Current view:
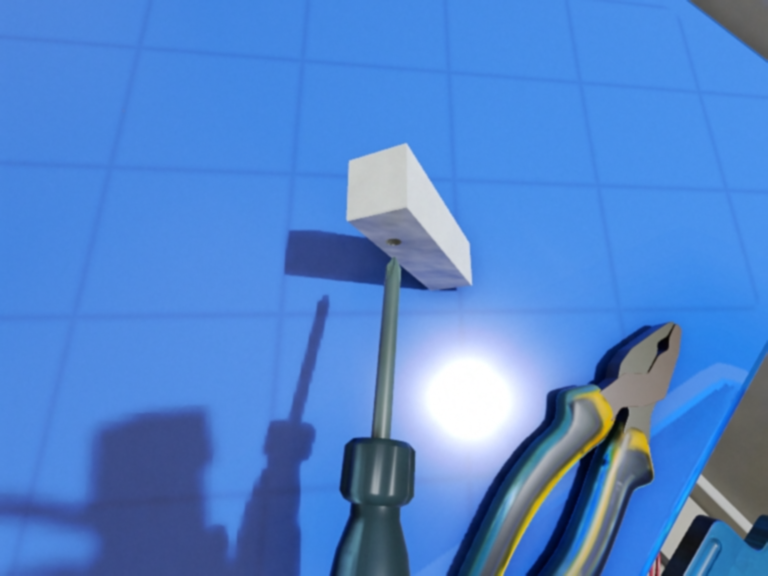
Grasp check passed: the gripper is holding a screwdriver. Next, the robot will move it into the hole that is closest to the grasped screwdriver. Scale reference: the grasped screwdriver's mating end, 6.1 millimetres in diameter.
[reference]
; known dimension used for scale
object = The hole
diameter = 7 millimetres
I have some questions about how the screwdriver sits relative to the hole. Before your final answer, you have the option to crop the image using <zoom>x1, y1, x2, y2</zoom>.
<zoom>350, 210, 470, 330</zoom>
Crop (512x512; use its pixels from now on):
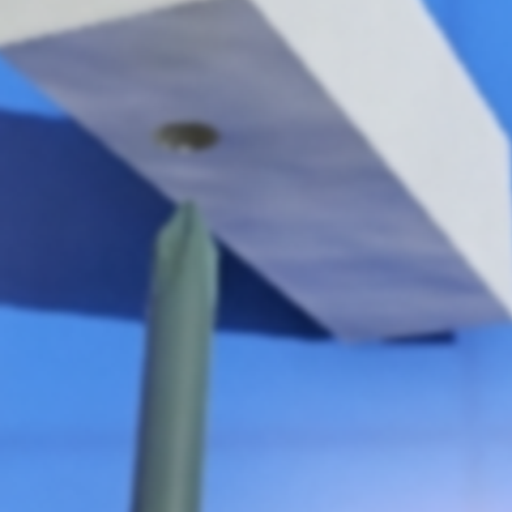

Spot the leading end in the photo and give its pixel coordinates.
(188, 204)

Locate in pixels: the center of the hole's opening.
(185, 137)

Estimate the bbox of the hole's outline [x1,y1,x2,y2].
[150, 122, 220, 151]

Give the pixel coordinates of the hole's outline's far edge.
(185, 151)

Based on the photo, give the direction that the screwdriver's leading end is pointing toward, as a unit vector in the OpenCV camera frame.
[0.07, -0.87, 0.48]

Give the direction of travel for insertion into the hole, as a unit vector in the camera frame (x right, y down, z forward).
[0.01, -0.95, 0.31]

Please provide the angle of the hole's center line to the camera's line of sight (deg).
65°

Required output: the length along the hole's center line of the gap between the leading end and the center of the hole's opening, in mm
9.8 mm

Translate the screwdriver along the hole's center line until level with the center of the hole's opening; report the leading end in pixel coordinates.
(188, 109)

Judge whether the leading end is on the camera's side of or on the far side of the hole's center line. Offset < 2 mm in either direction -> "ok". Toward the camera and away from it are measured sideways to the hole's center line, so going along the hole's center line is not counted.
camera's side

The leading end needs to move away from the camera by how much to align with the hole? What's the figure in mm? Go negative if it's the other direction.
6.3

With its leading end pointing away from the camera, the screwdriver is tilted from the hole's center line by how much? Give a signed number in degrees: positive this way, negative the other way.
11

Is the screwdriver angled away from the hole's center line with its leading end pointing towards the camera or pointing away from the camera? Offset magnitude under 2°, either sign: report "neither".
away

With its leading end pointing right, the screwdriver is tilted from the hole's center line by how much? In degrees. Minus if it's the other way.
4

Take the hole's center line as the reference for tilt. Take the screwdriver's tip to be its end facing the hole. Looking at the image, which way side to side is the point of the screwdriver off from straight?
Right
